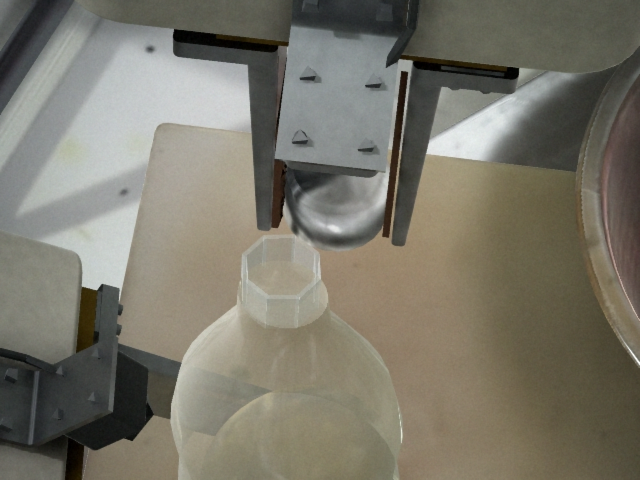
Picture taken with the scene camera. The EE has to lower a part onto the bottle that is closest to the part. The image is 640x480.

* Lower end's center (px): (334, 209)
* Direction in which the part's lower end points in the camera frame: [-0.05, 0.57, 0.82]
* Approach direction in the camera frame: [-0.04, 0.57, 0.82]
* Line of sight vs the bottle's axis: 34°
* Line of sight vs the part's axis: 36°
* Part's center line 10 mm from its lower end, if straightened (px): (336, 188)
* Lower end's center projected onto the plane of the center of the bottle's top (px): (331, 251)

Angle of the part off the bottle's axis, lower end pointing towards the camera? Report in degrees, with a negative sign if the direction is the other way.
0

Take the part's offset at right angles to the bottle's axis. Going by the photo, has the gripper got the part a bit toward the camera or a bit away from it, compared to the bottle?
A bit away from the camera, 6.1 mm.

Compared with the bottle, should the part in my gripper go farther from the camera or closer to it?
It should go closer to the camera.

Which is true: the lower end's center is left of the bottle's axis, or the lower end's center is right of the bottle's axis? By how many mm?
14.7 mm right
